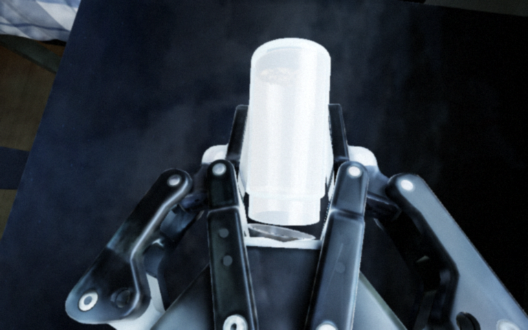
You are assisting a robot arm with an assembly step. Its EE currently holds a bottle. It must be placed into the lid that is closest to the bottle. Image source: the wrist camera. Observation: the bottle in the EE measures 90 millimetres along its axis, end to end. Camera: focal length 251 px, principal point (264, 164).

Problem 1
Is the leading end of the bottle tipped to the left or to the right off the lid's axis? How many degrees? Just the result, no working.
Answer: right, 7°
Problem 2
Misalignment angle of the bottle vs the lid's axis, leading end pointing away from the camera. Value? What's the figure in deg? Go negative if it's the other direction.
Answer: 8
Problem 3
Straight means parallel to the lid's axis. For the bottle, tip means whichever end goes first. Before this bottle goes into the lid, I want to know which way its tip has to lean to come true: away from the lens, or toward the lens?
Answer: Toward the lens
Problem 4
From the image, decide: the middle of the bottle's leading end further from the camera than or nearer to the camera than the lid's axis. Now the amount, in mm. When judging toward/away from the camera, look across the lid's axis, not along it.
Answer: Hard to tell from this view: probably between 37 mm nearer and 15 mm nearer. A closer look or another angle would help.
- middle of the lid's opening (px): (280, 230)
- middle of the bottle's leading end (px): (283, 217)
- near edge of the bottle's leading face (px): (282, 225)
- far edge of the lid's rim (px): (281, 227)
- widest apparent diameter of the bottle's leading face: 71 px
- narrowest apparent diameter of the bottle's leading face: 15 px
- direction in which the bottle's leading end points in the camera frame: [-0.04, 1.00, 0.01]
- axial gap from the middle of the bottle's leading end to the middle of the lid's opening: 10 mm
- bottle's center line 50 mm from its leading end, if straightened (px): (297, 129)
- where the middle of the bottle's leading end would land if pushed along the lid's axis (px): (280, 236)
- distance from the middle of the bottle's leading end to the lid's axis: 23 mm
